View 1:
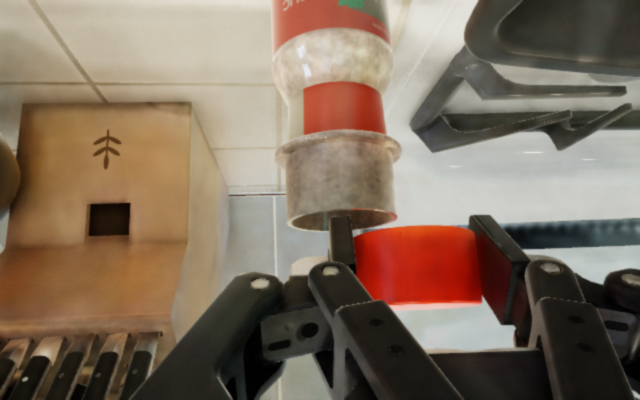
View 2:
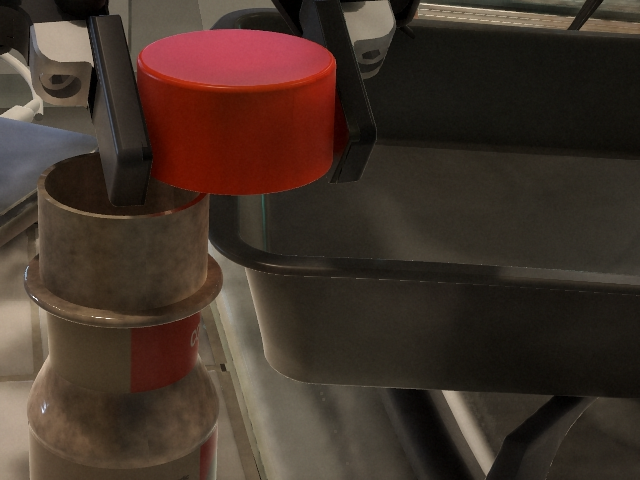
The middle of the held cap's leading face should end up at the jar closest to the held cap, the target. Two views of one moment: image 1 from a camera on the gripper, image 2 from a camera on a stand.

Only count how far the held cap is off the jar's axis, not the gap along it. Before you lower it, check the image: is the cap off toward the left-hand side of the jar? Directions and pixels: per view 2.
No
